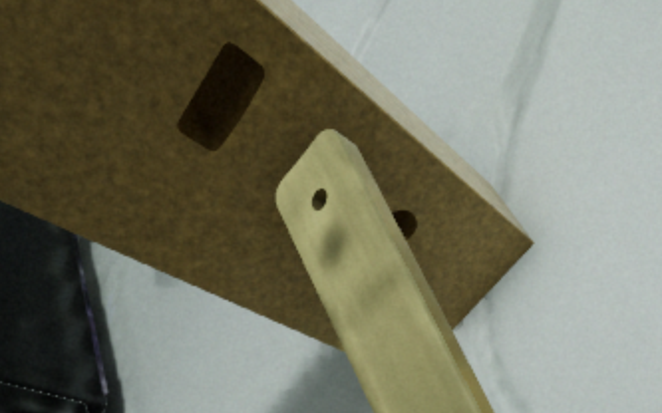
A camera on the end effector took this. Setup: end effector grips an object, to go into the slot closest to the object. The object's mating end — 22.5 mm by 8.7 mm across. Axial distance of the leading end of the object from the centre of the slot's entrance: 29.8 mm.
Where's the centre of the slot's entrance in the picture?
(222, 100)
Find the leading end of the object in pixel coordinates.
(311, 164)
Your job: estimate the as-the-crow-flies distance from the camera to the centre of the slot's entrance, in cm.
19.6 cm
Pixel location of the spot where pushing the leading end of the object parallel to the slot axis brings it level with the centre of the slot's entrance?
(279, 101)
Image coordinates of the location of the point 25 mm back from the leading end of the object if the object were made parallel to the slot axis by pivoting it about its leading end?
(344, 226)
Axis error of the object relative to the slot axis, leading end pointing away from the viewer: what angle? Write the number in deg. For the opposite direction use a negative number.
-11
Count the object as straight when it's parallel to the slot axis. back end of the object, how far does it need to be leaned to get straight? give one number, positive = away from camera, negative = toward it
-11°
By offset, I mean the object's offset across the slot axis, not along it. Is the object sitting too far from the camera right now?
Yes
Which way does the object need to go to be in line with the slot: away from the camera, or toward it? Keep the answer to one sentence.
It needs to go toward the camera.
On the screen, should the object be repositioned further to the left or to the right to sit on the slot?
It should be repositioned further to the left.
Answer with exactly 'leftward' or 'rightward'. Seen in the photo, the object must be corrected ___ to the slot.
leftward
